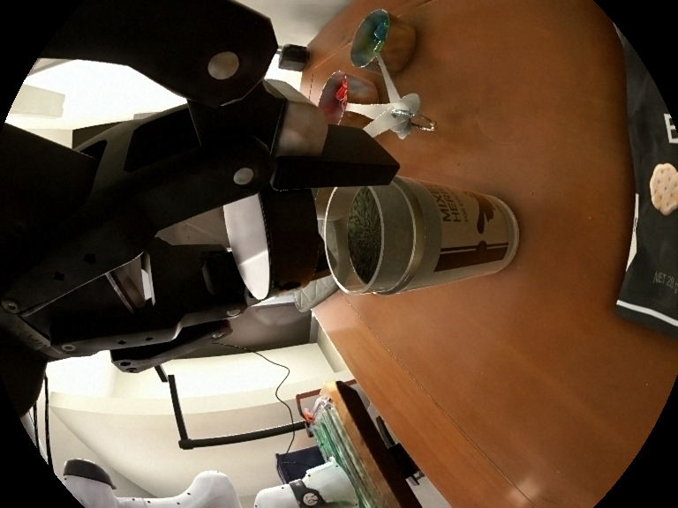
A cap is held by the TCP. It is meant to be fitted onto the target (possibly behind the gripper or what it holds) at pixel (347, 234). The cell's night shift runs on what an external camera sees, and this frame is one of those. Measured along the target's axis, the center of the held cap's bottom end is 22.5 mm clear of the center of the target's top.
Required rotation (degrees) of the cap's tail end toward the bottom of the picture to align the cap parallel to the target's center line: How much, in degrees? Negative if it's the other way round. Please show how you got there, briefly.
Leading end at (279, 219)
10 mm back along its center line: (248, 225)
If it were straight, that would be at (246, 219)
The difference has a component of 6.0 px toward the bottom of the picture
At about 3.42 px/mm, that's 6.0 / 3.42 = 1.8 mm
Its tail end leans asin(1.8 / 10) = 10° that way, so its leading end points toward the top of the picture
Answer: -10

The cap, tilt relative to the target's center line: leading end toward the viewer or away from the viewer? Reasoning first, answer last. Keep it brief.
If it were straight, the cap would be seen about 77° from end-on
It's seen about 67° from end-on
Its tail end leans 77 - 67 = 10° toward the viewer, so its leading end points away from the viewer
Answer: Away

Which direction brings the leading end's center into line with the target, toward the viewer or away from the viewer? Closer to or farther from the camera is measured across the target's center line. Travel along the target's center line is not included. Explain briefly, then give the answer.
Leading end at (279, 219), target at (347, 234)
Gap along the axis ≈ 22.5 mm
Pushed straight on, it lands at (344, 219)
Its miss has a component of 3.3 px away from the viewer
Scale that way ≈ 1.41 px/mm
Offset = 3.3 / 1.41 = 2.3 mm
Answer: Toward
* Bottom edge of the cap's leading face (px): (291, 288)
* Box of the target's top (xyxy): [324, 174, 383, 295]
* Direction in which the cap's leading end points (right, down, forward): [0.79, -0.24, 0.57]
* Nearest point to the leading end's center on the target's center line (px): (280, 236)
